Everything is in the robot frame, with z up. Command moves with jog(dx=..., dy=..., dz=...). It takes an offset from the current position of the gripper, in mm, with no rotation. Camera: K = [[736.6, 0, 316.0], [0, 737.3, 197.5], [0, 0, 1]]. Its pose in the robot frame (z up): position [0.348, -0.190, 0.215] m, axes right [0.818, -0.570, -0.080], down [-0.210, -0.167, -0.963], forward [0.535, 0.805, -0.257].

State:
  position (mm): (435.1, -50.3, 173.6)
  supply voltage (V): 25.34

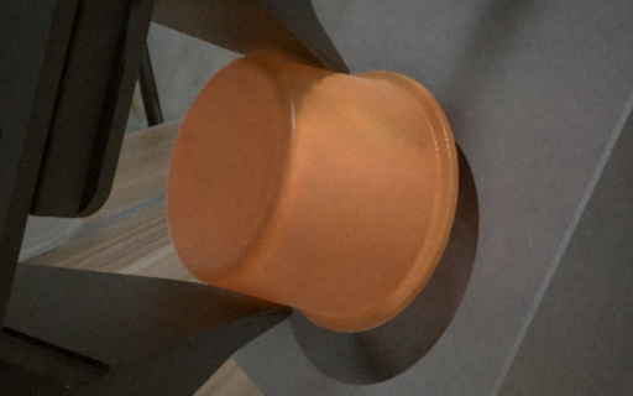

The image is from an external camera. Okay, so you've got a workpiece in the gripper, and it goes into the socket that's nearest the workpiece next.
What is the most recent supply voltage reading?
25.34 V
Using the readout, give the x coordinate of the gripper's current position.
435.1
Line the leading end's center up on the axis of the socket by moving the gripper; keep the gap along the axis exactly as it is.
jog(dx=-4.2, dy=-4.2, dz=-8.2)
